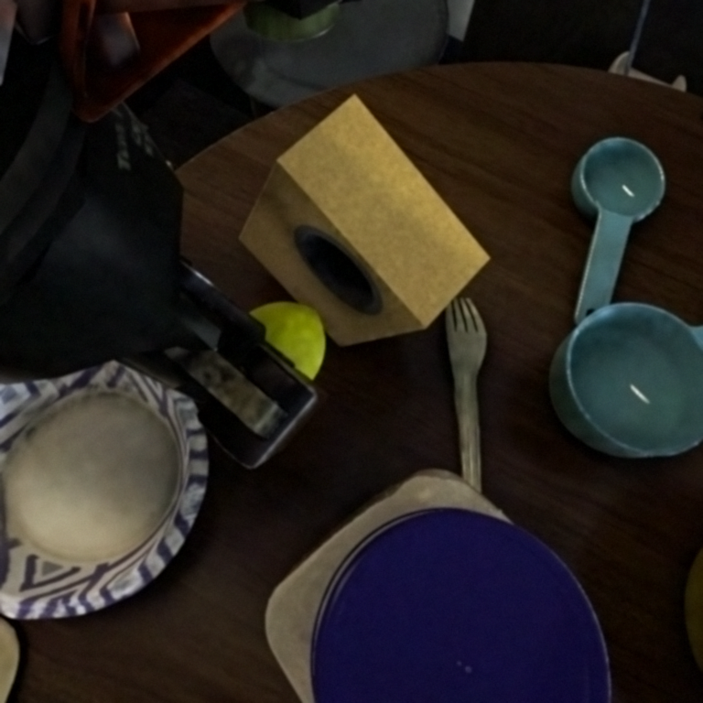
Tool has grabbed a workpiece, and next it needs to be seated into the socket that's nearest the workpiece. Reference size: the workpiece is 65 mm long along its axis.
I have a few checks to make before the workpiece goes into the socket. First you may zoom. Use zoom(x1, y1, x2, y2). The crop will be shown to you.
zoom(250, 220, 430, 400)
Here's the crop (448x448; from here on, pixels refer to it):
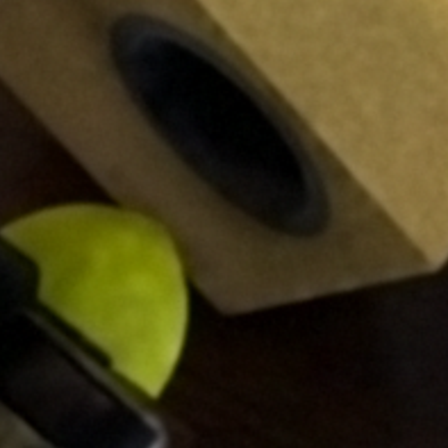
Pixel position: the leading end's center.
(161, 227)
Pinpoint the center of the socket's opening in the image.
(216, 130)
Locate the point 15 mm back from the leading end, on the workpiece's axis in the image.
(110, 279)
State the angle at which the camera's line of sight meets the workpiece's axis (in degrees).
74°
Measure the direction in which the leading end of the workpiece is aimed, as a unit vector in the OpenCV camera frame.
[0.66, -0.71, 0.26]
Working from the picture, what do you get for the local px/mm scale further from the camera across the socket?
1.8
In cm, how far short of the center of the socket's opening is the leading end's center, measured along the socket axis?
2.1 cm
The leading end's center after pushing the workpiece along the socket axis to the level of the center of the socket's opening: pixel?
(230, 159)
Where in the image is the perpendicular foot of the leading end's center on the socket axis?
(145, 199)
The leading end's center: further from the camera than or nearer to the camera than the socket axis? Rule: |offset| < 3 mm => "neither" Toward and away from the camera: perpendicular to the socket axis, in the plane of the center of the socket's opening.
Further
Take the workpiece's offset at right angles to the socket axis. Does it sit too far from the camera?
Yes.
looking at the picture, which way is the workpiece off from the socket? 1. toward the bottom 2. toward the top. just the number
1
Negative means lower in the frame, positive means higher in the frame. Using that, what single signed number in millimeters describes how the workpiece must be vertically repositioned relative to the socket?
+6 mm
